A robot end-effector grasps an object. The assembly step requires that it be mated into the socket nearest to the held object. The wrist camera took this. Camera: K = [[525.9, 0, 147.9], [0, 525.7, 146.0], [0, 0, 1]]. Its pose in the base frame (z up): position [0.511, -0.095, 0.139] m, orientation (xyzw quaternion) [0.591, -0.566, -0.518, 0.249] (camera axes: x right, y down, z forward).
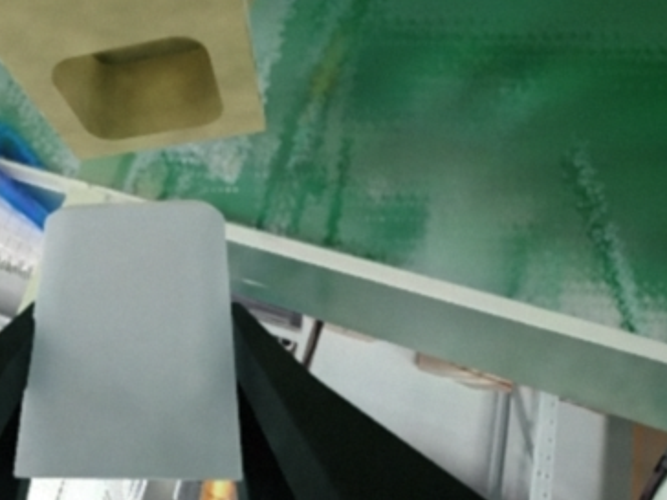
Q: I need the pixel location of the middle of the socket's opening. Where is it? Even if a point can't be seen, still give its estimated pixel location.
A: (141, 95)
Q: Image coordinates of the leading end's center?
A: (140, 231)
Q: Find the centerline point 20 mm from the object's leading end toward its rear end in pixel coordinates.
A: (138, 321)
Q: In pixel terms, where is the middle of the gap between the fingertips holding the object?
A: (137, 323)
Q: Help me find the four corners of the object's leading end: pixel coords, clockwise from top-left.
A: (40, 202), (221, 195), (221, 255), (78, 259)
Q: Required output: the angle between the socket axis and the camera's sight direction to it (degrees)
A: 52.1 deg
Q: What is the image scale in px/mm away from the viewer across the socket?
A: 2.4
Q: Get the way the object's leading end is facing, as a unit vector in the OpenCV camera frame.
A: [0.01, -0.85, 0.52]
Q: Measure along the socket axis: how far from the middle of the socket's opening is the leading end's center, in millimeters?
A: 35.4 mm
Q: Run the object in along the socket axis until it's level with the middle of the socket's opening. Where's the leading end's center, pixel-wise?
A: (140, 106)
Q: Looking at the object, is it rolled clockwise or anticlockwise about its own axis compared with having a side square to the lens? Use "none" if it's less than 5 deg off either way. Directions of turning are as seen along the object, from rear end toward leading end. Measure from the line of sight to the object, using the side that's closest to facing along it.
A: anticlockwise
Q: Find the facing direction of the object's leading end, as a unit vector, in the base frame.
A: [-0.12, 0.34, -0.93]
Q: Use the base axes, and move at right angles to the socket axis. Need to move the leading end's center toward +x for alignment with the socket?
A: yes
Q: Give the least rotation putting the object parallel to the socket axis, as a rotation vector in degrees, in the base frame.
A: [1, 0, 0]
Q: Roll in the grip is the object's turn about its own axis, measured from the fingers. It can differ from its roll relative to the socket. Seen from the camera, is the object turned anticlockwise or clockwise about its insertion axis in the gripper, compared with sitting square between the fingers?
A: Anticlockwise
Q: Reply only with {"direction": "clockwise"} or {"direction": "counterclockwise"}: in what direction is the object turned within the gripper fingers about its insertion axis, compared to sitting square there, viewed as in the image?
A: {"direction": "counterclockwise"}
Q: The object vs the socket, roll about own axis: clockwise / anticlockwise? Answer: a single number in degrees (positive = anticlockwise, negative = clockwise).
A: -9.5
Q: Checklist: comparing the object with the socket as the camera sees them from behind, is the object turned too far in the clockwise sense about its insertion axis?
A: Yes
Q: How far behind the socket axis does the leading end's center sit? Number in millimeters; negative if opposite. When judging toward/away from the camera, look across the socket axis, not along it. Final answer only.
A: 5.0
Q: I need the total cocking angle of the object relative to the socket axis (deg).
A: 1.3 deg
